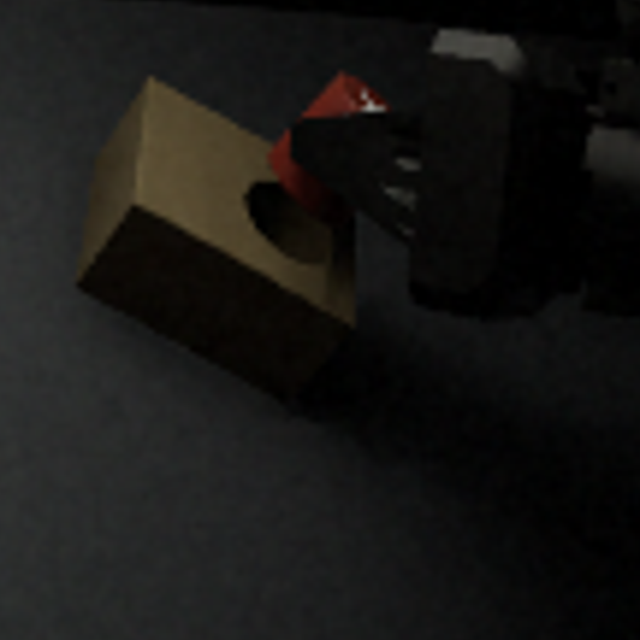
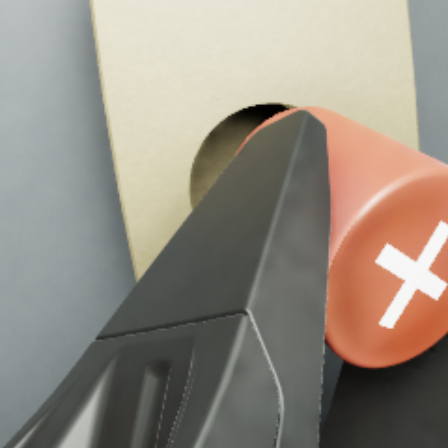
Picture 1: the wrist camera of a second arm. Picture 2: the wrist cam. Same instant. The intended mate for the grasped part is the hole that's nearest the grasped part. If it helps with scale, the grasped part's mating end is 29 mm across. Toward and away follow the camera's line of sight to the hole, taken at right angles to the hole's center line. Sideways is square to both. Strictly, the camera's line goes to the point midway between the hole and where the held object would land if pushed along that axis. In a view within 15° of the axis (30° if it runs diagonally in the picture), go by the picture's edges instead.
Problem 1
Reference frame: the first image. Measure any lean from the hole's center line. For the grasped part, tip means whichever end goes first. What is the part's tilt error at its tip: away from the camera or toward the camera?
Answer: The tip is off by 14° toward the camera.

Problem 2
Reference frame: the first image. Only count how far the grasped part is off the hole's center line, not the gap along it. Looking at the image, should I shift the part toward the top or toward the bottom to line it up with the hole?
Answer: Shift it toward the bottom of the image.

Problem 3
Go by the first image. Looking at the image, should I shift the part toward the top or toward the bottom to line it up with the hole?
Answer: Shift it toward the bottom of the image.
